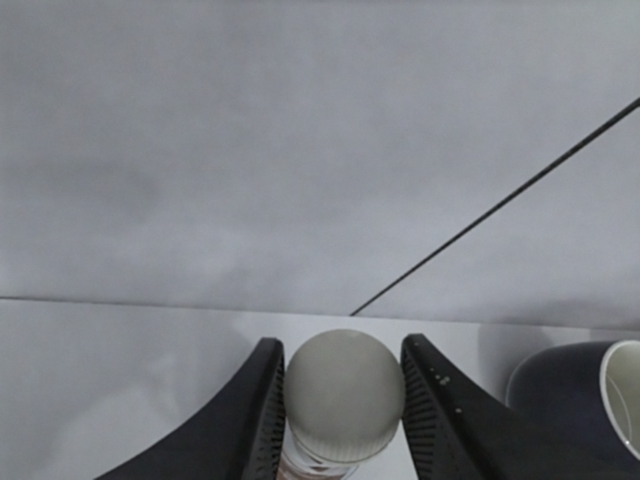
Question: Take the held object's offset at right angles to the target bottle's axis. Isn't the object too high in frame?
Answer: Yes
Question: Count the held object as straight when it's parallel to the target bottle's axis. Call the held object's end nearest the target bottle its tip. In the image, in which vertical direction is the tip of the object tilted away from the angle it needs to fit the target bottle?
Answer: Down
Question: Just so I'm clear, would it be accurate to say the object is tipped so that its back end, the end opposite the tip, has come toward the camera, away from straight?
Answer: Yes
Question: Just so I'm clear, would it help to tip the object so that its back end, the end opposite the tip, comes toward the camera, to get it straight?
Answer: No
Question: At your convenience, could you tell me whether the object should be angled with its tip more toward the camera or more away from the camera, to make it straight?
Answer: Toward
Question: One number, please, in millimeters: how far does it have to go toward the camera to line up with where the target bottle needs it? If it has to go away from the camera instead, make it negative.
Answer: +0.7 mm
